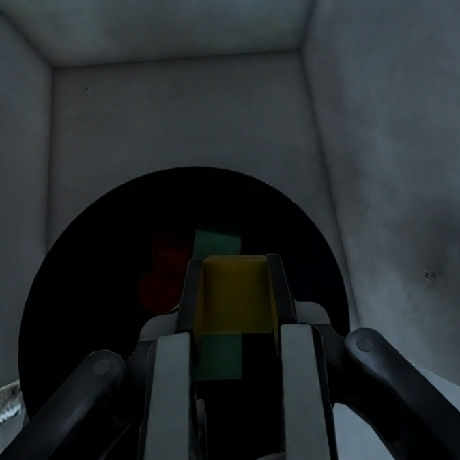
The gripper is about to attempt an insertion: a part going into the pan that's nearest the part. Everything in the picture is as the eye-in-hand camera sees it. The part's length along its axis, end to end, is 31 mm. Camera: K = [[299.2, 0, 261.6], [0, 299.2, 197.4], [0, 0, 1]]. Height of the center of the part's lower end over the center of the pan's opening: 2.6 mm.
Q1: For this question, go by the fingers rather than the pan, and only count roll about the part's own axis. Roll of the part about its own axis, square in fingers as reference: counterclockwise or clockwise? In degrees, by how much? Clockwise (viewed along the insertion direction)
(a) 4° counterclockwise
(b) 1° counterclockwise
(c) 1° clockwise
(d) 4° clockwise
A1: d
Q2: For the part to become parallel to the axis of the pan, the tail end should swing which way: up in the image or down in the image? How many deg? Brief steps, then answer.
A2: Leading end at (237,284)
30 mm back along its center line: (236,296)
If it were straight, that would be at (236,285)
The difference has a component of 11.3 px down in the image
At about 2.34 px/mm, that's 11.3 / 2.34 = 4.8 mm
Its tail end leans asin(4.8 / 30) = 9° that way, so its leading end points up in the image
So: 9° up
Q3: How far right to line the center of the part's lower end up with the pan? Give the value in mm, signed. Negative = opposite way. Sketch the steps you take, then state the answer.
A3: Leading end at (237,284), pan at (191,317)
Gap along the axis ≈ 2.6 mm
Pushed straight in, it lands at (237,284)
Its miss has a component of 45.0 px right
Scale that way ≈ 1.85 px/mm
Offset = 45.0 / 1.85 = 24.3 mm
So: -24.3
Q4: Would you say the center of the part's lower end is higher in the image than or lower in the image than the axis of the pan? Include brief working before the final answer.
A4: Leading end at (237,284), pan at (191,317)
Gap along the axis ≈ 2.6 mm
Pushed straight in, it lands at (237,284)
Its miss has a component of 32.7 px up in the image
Scale that way ≈ 1.94 px/mm
Offset = 32.7 / 1.94 = 16.9 mm
So: higher
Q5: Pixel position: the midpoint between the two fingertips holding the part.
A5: (236,271)
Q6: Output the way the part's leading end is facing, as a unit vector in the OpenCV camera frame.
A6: [-0.08, 0.11, 0.99]
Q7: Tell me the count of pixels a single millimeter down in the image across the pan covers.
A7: 2.0
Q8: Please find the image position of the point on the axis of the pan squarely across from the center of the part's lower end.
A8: (190,317)
